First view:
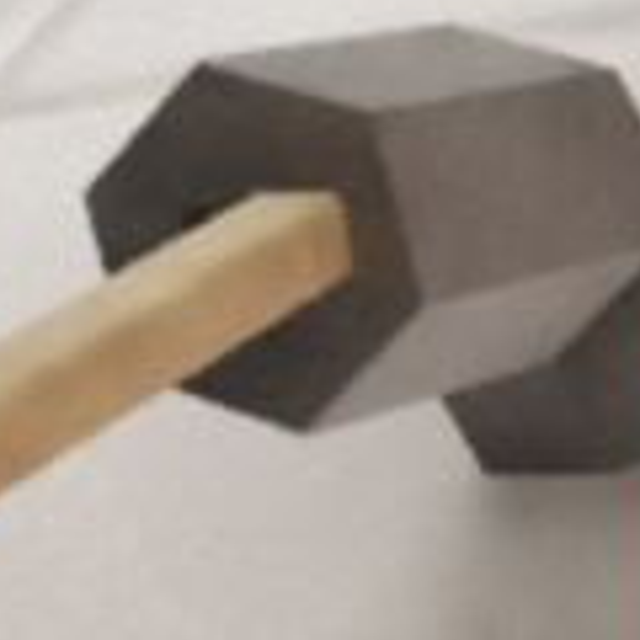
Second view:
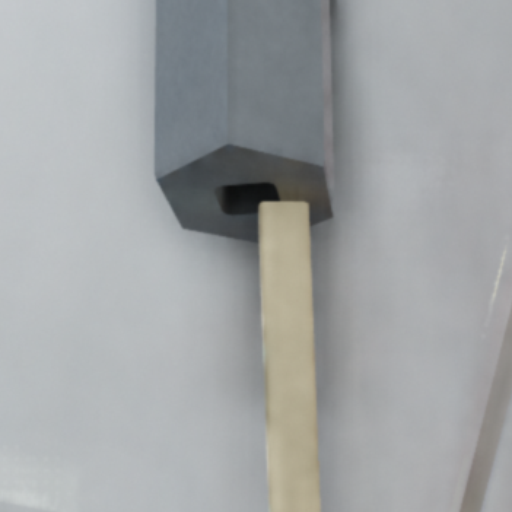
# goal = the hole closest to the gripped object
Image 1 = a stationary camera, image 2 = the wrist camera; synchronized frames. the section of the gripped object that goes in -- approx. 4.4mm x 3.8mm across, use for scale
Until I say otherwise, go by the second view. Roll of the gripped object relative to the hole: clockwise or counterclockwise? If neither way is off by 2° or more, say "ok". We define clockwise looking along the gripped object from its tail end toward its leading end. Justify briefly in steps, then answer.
Across its leading end, its midline runs from [258, 209] to [307, 209]
Matched to the hole, that would run from [258, 211] to [307, 207]
So it's rolled about 13° clockwise
Answer: Clockwise
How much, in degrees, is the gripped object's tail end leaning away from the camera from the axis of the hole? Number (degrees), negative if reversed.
9
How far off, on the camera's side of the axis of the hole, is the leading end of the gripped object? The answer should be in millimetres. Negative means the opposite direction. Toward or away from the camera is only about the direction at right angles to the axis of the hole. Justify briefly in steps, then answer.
The second view: leading end at [283, 209], hole at [248, 199]
The first view: leading end at [299, 236], hole at [248, 247]
Let g be the gap along the axis, d the offset away from the second view's camera, and s the offset to the right in the second view
s ≈ 3.1 mm
In the second view it looks 0.8 mm out along the axis: 0.86 g + 0.5 d - 0.01 s = 0.8
In the first view it looks 0.0 mm across the axis (down is positive): 0.99 d + 0.14 s = 0.0
Solving: g = 1.2 mm, d = -0.4 mm
Answer: 0.4
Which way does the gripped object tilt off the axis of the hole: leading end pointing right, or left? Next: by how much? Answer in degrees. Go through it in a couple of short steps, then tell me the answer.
Leading end at [283, 209]
20 mm back along its center line: [291, 432]
If it were straight, that would be at [286, 425]
The difference has a component of 5.7 px right
At about 11.37 px/mm, that's 5.7 / 11.37 = 0.5 mm
Its tail end leans asin(0.5 / 20) = 1° that way, so its leading end points left
Answer: Left, 1°
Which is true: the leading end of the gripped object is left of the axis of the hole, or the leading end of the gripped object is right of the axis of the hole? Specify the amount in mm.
Right, 3.1 mm
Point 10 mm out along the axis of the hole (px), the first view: [134, 272]
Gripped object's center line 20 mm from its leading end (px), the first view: [85, 364]
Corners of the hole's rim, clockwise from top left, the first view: [177, 207], [288, 177], [320, 288], [208, 316]
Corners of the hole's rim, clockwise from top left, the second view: [211, 186], [274, 181], [283, 211], [224, 215]
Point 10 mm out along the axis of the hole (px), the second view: [249, 304]
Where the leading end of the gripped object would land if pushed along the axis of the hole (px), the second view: [282, 197]
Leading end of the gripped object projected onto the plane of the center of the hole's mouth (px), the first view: [311, 233]
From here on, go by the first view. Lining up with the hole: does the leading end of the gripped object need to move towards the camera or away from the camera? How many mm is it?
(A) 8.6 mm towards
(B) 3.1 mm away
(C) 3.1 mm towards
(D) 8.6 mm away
B
